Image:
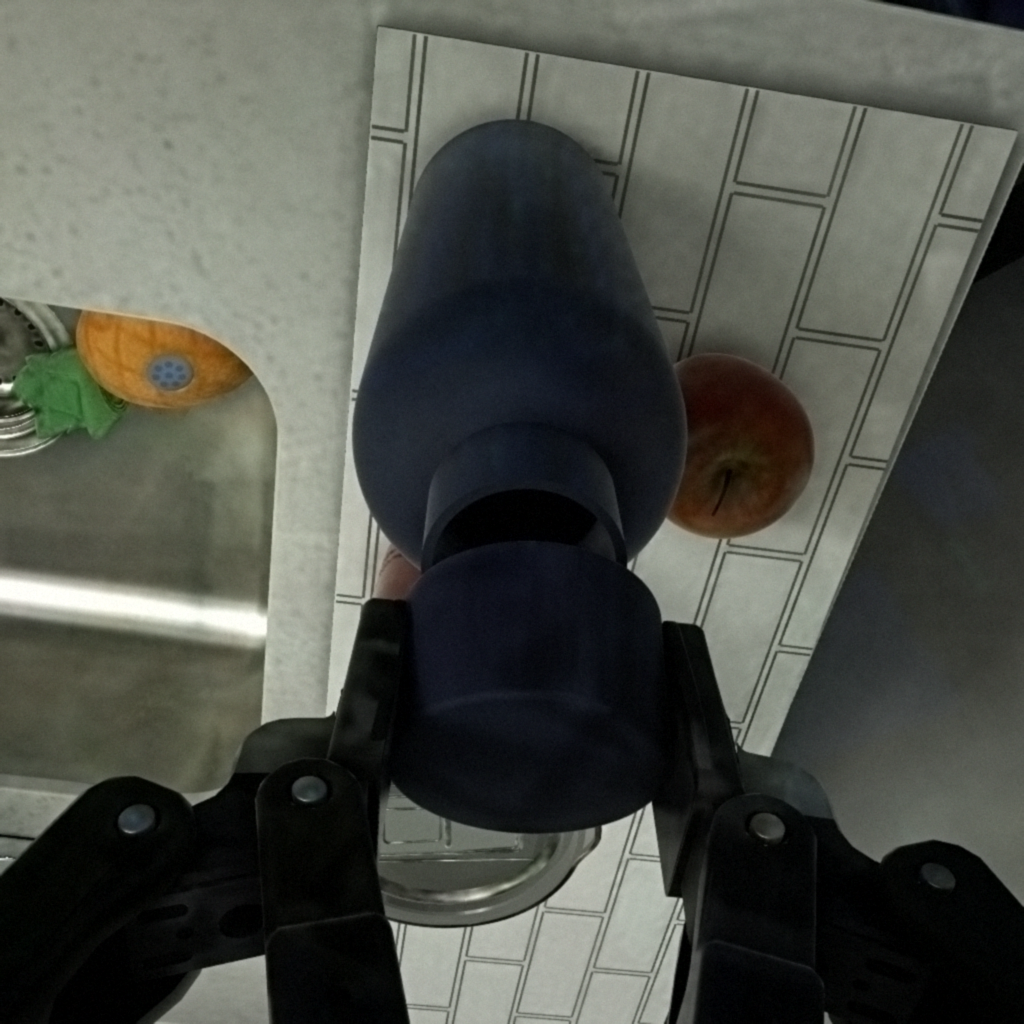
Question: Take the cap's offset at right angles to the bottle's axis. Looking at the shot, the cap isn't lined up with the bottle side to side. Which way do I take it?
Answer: Left
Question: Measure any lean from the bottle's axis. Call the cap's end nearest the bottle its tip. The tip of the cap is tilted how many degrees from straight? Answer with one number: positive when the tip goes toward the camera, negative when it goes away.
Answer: +16°
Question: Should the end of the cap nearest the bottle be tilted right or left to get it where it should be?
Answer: left
